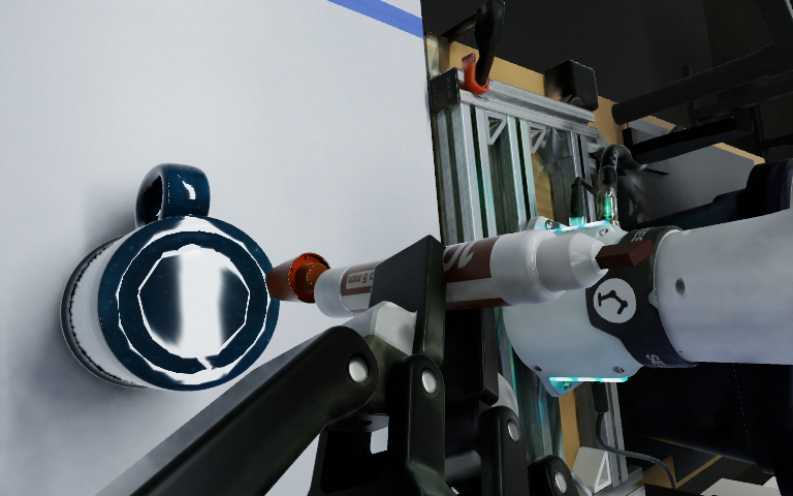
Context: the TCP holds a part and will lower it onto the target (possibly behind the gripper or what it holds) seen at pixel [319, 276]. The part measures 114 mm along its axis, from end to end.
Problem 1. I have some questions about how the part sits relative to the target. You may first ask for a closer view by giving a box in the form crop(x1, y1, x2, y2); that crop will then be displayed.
crop(290, 240, 400, 350)
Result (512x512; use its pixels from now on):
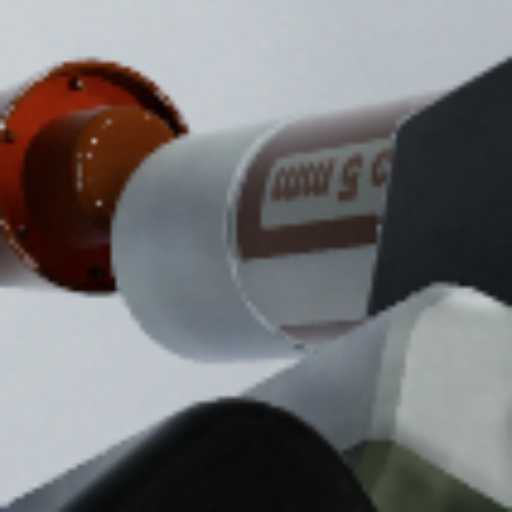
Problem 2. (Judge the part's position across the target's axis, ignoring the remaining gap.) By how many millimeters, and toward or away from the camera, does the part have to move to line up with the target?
4.9 mm toward the camera.
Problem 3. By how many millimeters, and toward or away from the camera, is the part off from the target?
4.9 mm away from the camera.
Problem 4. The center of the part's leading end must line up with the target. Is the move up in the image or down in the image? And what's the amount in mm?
6.9 mm up
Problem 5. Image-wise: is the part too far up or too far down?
Too far down
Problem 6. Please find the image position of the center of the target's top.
(135, 170)
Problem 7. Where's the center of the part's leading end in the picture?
(210, 248)
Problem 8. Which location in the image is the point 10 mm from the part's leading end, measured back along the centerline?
(282, 238)
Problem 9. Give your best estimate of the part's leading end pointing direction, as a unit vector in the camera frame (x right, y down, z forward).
[-0.63, 0.14, 0.77]
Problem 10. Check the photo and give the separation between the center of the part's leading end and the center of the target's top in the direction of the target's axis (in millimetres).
1.4
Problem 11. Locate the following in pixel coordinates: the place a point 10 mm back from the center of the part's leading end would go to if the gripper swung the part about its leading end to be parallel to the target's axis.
(283, 238)
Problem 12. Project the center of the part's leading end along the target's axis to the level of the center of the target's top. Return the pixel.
(201, 249)
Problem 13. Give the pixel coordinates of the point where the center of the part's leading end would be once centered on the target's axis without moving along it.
(144, 168)
